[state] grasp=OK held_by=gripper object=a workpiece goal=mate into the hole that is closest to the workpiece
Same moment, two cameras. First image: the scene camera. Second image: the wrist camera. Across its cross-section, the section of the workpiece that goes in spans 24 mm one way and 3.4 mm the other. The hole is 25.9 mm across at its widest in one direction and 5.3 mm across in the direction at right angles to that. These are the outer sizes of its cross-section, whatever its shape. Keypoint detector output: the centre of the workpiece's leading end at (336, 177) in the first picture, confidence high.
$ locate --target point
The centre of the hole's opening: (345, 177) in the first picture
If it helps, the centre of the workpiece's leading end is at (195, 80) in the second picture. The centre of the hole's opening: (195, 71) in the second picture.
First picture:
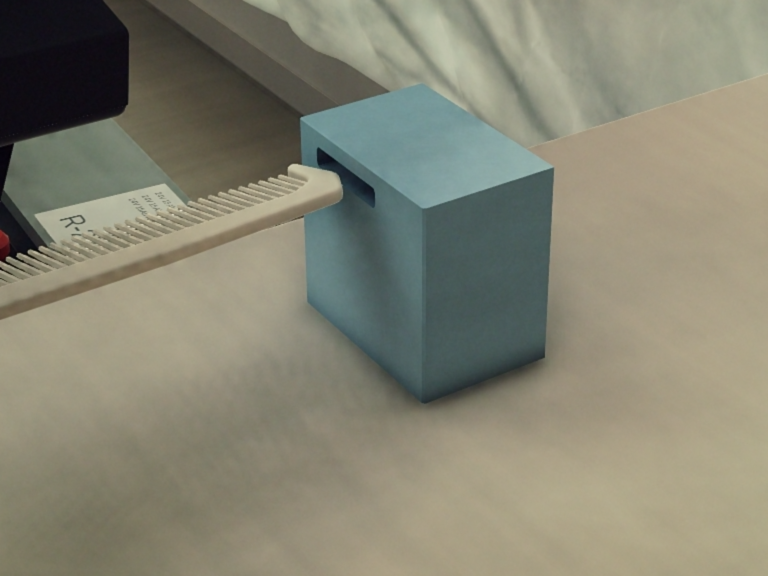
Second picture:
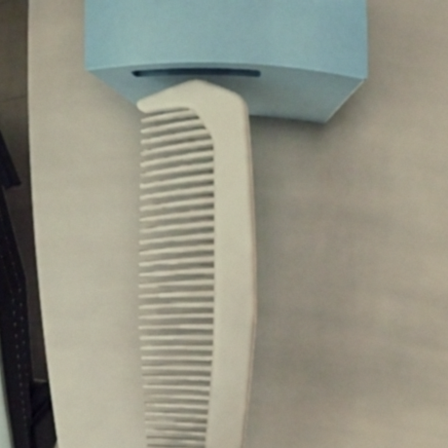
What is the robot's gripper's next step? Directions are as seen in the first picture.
Turn the workpiece 8.3° clockwise, as seen from its rear end. Then push it straight in.
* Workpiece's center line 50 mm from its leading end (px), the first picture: (139, 238)
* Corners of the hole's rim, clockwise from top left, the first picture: (316, 145), (375, 189), (375, 209), (317, 165)
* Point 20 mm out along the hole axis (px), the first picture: (269, 200)
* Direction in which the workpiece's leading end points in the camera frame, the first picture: [0.84, -0.29, 0.45]
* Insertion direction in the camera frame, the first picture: [0.84, -0.29, 0.45]
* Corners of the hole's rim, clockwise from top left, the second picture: (129, 71), (261, 70), (260, 77), (135, 77)
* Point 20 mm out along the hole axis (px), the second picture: (195, 156)
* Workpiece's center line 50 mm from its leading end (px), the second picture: (191, 299)
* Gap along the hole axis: 2 mm
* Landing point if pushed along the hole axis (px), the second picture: (195, 70)
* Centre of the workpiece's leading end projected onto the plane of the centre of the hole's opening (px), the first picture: (345, 175)
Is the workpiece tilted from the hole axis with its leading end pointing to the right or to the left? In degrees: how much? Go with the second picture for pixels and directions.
0.0°
